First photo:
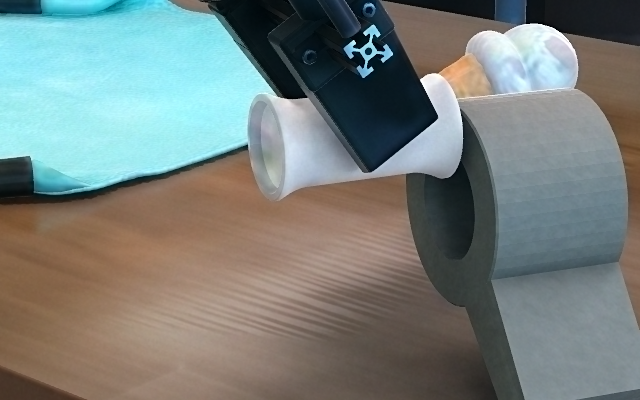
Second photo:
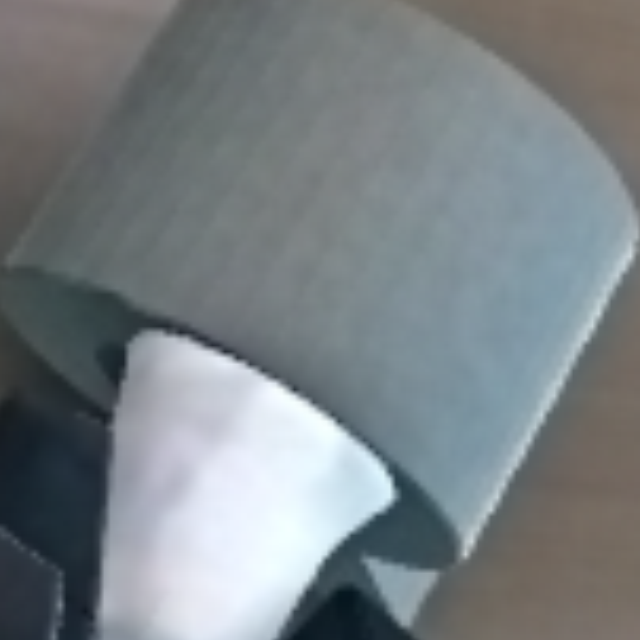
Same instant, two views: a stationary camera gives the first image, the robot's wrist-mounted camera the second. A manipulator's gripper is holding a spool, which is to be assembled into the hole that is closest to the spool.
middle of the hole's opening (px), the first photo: [448, 204]
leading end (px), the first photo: [440, 125]
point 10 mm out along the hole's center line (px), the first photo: [416, 208]
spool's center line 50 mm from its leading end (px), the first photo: [272, 146]
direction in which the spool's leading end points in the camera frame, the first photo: [0.93, -0.13, 0.35]
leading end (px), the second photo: [265, 415]
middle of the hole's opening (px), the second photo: [222, 429]
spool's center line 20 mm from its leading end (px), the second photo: [156, 590]
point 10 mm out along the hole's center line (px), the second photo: [174, 507]
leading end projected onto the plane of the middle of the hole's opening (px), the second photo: [272, 402]
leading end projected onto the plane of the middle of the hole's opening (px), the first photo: [445, 125]
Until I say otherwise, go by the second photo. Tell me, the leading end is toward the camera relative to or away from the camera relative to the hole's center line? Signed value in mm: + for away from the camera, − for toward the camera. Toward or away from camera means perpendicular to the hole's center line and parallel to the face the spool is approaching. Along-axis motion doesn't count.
-22
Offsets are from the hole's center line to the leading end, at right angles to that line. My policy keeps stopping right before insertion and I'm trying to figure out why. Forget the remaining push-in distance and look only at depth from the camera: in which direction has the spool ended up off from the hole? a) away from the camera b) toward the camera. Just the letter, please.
b
